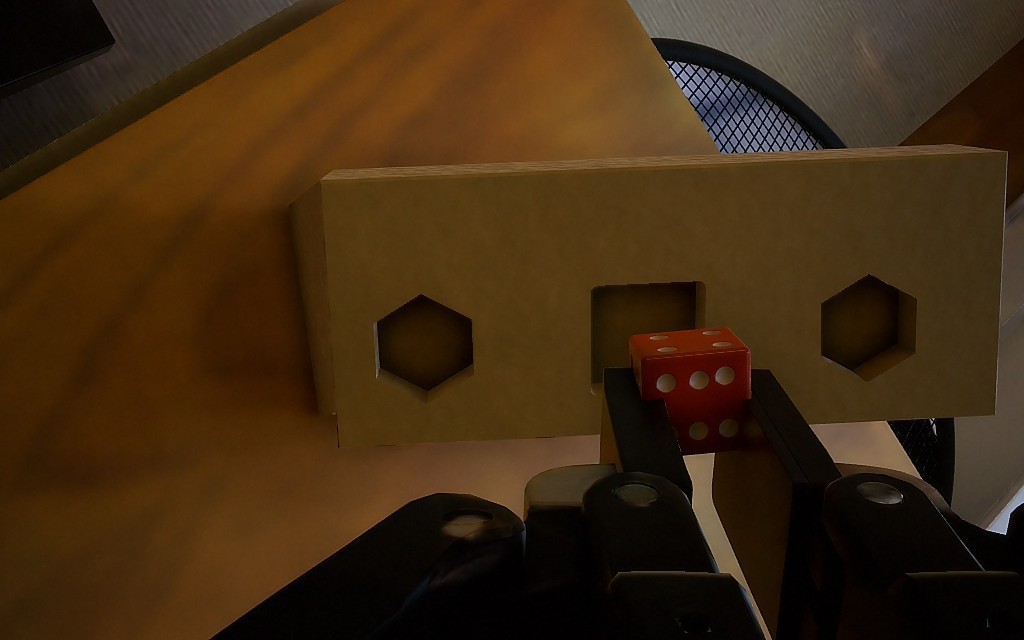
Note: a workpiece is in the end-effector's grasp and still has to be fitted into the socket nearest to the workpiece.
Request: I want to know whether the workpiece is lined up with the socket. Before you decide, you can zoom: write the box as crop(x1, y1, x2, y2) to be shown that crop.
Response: crop(500, 200, 810, 510)
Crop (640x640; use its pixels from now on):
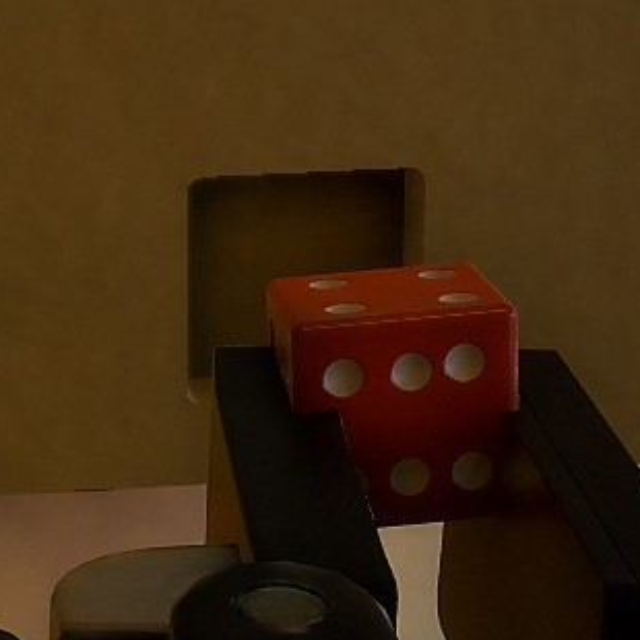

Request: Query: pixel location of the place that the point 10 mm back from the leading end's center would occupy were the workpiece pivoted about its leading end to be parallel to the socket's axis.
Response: (399, 404)

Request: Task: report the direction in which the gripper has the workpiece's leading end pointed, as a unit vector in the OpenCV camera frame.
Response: [-0.05, -0.19, 0.98]

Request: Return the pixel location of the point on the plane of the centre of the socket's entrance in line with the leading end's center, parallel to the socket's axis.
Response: (288, 256)

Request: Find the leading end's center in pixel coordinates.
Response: (371, 367)

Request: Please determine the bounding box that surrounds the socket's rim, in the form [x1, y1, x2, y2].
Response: [182, 167, 425, 404]

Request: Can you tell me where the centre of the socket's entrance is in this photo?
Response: (305, 286)

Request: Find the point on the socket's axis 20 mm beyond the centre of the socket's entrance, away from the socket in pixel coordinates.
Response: (346, 341)

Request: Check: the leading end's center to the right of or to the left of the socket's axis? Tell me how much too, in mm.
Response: 1.5 mm left

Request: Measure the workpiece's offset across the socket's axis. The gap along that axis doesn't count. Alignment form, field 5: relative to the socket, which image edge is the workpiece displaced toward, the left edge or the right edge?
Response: Left edge

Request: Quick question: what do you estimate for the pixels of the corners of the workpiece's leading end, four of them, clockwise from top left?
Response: (259, 278), (471, 258), (481, 454), (272, 474)

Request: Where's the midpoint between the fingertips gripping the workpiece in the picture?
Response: (371, 475)

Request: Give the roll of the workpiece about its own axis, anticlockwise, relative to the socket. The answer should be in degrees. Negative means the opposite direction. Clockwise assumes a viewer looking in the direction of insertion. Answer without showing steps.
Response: 3

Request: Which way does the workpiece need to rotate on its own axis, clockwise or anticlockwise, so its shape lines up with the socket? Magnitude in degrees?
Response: 3 degrees clockwise

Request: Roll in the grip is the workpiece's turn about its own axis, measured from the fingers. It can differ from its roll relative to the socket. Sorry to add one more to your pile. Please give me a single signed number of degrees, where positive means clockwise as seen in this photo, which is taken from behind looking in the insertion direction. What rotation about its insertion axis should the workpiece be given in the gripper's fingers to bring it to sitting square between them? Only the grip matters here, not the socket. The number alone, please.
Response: 5

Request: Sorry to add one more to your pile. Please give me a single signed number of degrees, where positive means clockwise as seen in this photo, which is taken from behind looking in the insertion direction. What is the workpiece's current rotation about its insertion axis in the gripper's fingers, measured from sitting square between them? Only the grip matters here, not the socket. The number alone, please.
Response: -5

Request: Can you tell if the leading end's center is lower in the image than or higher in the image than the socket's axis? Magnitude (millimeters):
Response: 2.7 mm higher

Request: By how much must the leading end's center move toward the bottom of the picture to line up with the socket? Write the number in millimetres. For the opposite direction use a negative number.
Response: 2.7

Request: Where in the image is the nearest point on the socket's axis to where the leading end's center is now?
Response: (392, 404)

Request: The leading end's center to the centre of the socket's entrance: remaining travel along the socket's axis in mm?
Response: 38.5 mm
